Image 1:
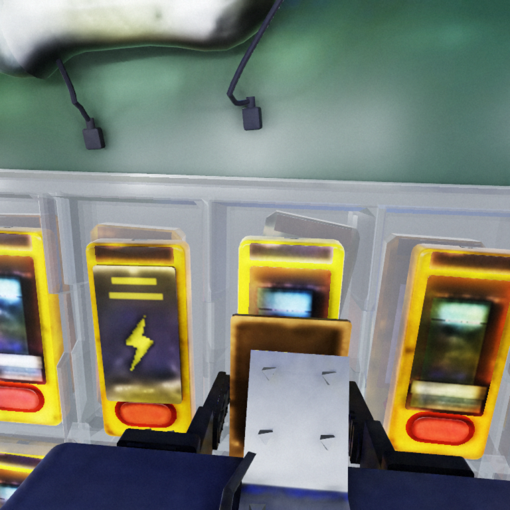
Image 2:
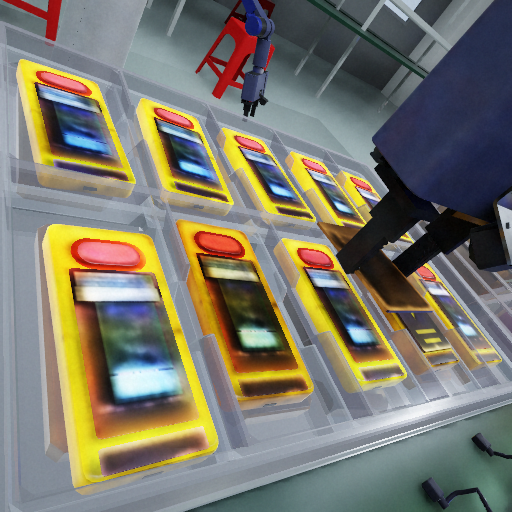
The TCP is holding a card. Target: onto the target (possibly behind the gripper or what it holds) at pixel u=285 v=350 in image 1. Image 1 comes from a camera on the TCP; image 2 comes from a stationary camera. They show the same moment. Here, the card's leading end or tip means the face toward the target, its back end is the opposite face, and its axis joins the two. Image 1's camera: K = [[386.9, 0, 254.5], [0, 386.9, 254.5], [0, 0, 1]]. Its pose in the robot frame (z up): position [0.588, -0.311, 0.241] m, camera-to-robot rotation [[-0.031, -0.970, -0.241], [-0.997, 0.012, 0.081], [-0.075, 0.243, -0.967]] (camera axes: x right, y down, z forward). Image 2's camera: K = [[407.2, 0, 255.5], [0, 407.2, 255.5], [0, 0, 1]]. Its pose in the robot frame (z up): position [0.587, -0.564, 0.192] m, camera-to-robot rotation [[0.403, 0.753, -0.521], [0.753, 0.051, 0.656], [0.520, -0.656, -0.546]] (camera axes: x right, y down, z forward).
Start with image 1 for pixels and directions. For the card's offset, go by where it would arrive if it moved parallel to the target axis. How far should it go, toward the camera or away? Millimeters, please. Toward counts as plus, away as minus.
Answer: +4.3 mm
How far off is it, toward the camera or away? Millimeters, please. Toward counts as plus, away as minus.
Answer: -4.3 mm
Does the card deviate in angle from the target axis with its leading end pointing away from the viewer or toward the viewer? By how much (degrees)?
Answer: toward, 6°
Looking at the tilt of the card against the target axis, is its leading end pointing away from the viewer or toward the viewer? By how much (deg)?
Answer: toward, 6°
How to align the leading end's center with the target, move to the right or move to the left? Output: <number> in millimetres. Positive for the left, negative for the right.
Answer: -0.3
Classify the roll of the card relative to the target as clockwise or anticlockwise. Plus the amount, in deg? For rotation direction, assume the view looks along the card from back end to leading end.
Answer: clockwise, 1°
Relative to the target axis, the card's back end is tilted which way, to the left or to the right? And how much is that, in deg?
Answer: right, 1°
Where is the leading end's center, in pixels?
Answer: (285, 394)
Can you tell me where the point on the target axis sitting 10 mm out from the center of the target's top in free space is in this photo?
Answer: (285, 358)
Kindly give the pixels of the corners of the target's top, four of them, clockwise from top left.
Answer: (238, 239), (345, 244), (327, 447), (234, 440)
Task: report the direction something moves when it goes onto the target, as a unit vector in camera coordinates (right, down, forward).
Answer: [0.08, -0.24, 0.97]
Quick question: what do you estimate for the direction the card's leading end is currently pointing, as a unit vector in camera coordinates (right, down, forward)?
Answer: [0.05, -0.34, 0.94]
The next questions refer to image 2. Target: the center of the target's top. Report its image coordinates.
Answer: (341, 302)
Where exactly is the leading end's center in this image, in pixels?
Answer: (372, 266)
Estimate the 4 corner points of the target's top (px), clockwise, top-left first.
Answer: (280, 236), (328, 244), (410, 376), (360, 384)
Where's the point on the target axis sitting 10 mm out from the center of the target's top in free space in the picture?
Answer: (350, 294)
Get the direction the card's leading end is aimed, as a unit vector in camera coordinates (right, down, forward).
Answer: [-0.46, 0.73, 0.50]
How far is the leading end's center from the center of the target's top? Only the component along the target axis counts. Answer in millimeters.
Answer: 37.6 mm
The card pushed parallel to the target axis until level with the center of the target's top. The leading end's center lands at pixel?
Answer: (339, 297)
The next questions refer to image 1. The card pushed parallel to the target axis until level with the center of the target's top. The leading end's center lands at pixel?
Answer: (285, 356)
